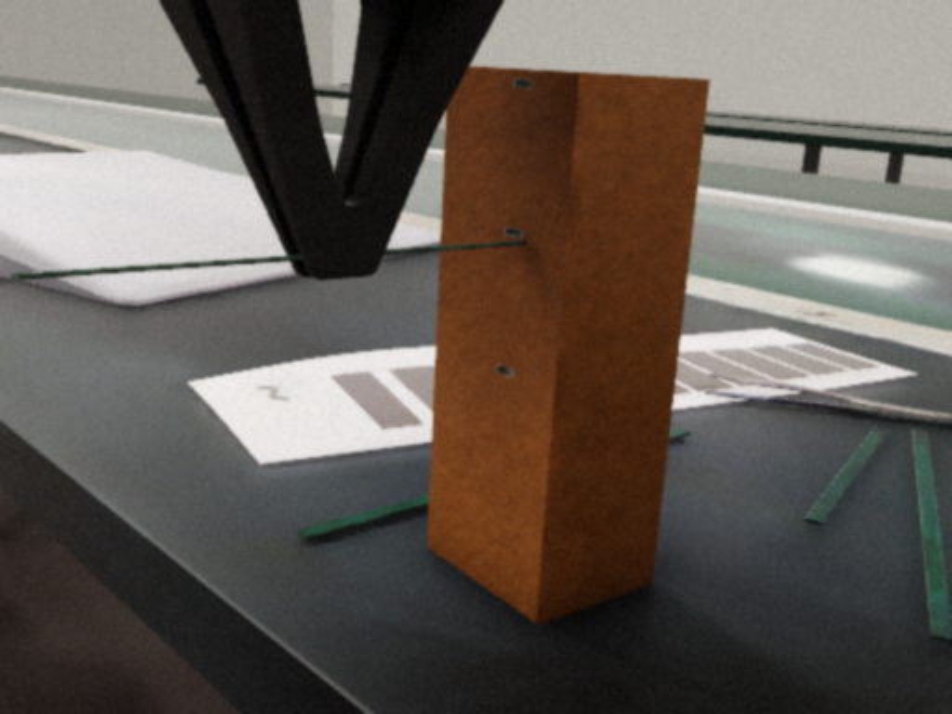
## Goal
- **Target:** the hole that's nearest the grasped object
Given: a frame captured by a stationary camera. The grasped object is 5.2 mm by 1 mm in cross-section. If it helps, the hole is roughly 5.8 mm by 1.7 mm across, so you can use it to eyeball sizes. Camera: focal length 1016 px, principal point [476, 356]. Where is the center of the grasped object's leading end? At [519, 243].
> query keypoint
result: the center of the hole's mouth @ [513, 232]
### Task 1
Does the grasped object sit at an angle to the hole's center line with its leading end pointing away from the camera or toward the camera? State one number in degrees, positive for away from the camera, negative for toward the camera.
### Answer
0

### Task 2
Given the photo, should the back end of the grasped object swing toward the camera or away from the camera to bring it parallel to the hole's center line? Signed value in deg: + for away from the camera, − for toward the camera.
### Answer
0

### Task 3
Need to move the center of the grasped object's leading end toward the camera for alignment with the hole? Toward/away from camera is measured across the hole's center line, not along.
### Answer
No

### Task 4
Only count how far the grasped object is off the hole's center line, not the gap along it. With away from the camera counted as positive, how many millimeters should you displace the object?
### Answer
2.7 mm

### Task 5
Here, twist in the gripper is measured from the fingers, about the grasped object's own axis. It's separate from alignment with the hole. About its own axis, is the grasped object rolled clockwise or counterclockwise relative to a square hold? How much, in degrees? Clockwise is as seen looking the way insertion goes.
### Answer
Unclear from this view: somewhere between 9 deg clockwise and 22 deg counterclockwise. I'd look again from closer, or from another side.

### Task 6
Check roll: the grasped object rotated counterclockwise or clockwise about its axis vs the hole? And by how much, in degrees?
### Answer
Unclear from this view: probably between 1 deg counterclockwise and 33 deg counterclockwise. A closer look or another angle would help.

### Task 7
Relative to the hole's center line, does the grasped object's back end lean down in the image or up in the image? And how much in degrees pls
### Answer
0 deg

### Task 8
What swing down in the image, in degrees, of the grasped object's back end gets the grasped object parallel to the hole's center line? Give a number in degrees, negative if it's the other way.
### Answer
0
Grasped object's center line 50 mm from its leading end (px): [327, 255]
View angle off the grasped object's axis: 51 deg
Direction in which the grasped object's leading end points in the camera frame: [0.80, -0.12, 0.59]
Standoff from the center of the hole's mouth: 0.6 mm
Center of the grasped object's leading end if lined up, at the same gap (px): [511, 233]
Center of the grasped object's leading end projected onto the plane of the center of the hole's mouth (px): [521, 242]
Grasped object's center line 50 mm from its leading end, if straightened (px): [327, 257]
